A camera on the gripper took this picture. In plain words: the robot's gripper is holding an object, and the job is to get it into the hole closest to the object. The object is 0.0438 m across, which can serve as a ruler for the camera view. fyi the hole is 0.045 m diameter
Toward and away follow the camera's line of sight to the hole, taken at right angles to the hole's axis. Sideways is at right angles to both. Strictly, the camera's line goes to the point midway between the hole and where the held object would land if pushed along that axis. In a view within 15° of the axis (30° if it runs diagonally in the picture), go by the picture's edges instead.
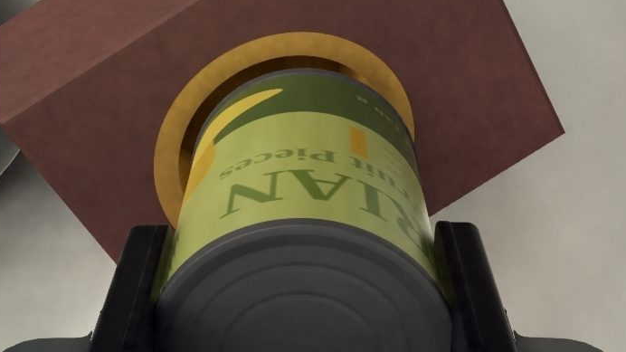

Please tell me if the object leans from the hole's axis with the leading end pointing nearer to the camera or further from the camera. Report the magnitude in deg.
further, 11.1 deg

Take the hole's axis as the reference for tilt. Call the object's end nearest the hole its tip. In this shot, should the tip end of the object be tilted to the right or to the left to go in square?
It should be tilted to the left.

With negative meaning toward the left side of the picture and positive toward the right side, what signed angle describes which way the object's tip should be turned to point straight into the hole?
-12.3°

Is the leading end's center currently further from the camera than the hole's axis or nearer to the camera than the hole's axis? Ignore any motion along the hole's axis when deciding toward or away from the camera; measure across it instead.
nearer

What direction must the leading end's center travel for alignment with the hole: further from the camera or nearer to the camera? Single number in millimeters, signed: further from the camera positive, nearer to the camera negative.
2.0

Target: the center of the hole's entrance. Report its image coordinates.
(287, 156)

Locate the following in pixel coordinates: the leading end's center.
(304, 173)

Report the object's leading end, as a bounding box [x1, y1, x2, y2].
[191, 67, 418, 272]

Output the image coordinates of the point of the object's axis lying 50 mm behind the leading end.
(302, 320)

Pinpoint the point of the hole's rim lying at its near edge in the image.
(241, 70)

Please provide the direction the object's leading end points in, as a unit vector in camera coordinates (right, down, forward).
[0.03, -0.36, 0.93]

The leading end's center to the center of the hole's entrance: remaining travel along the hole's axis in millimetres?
11.3 mm

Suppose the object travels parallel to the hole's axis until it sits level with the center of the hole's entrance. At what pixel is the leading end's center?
(289, 146)

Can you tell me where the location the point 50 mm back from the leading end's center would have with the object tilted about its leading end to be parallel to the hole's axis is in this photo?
(392, 337)
